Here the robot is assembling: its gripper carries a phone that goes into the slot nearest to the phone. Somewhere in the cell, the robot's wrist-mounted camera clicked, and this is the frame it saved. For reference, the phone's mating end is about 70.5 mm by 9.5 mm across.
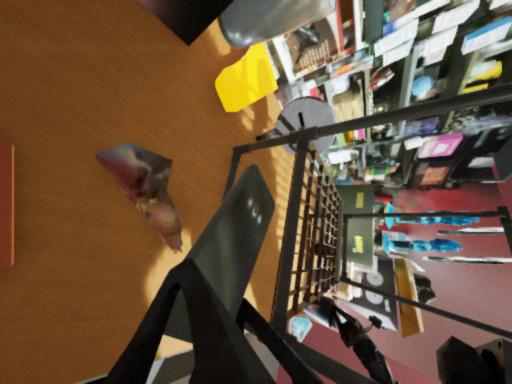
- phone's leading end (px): (263, 185)
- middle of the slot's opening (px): (303, 131)
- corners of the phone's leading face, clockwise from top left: (250, 165), (257, 164), (275, 202), (269, 202)
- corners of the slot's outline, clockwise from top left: (296, 113), (301, 111), (309, 148), (304, 149)
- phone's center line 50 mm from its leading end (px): (248, 217)
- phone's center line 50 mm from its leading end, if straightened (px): (242, 215)
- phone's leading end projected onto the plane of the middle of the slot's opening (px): (303, 129)
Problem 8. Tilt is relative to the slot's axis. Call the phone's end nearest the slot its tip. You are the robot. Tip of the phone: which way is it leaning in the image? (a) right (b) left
b
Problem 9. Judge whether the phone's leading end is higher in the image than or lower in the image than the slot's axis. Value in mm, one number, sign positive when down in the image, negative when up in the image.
-4.5
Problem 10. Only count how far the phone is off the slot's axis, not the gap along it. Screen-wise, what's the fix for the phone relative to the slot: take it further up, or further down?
Take it further down on the screen.
